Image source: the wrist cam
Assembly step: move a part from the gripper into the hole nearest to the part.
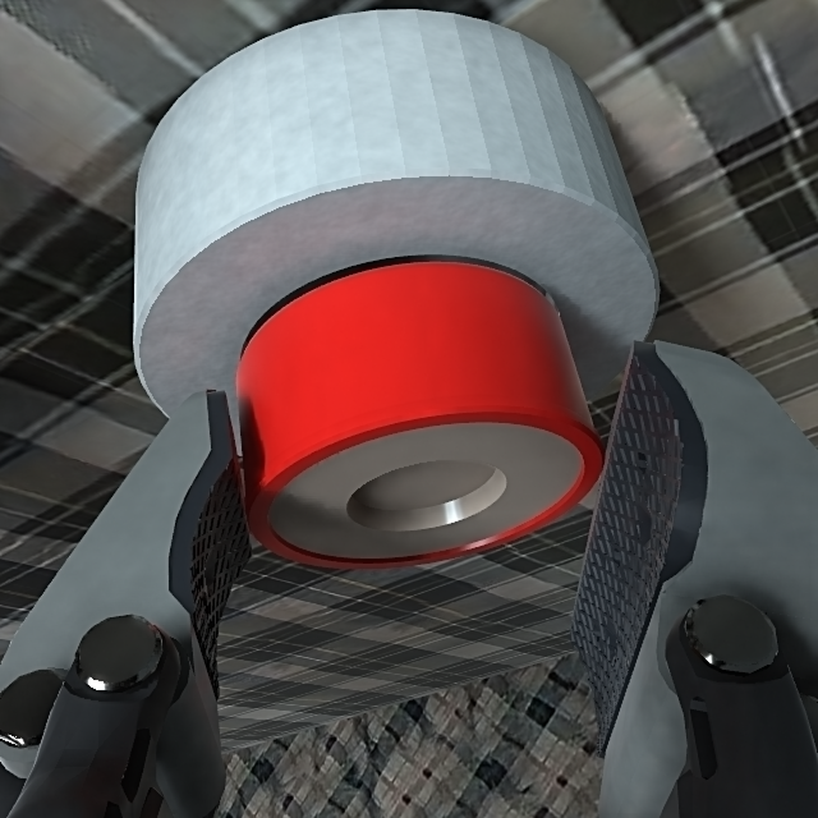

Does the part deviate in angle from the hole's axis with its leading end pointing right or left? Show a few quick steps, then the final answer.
Leading end at [400, 362]
20 mm back along its center line: [422, 474]
If it were straight, that would be at [418, 475]
The difference has a component of 4.2 px right
At about 6.75 px/mm, that's 4.2 / 6.75 = 0.6 mm
Its rear end leans asin(0.6 / 20) = 2° that way, so its leading end points left
=> left
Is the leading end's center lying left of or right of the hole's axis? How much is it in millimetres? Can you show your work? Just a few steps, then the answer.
Leading end at [400, 362], hole at [402, 358]
Gap along the axis ≈ 3.2 mm
Pushed straight in, it lands at [398, 346]
Its miss has a component of 2.7 px left
Scale that way ≈ 6.14 px/mm
Offset = 2.7 / 6.14 = 0.4 mm
=> left, 0.4 mm
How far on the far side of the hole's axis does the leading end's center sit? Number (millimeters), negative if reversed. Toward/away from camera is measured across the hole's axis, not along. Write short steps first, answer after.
Leading end at [400, 362], hole at [402, 358]
Gap along the axis ≈ 3.2 mm
Pushed straight in, it lands at [398, 346]
Its miss has a component of 13.0 px towards the camera
Scale that way ≈ 3.33 px/mm
Offset = 13.0 / 3.33 = 3.9 mm
=> -3.9
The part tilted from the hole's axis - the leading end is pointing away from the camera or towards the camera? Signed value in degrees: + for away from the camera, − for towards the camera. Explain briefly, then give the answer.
If it were straight, the part would be seen about 58° from end-on
It's seen about 58° from end-on
Its rear end leans 58 - 58 = 0°
=> 0
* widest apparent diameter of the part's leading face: 327 px
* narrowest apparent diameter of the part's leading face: 177 px
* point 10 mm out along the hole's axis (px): [411, 411]
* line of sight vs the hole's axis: 58°
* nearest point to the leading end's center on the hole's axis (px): [405, 374]
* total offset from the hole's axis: 3.9 mm
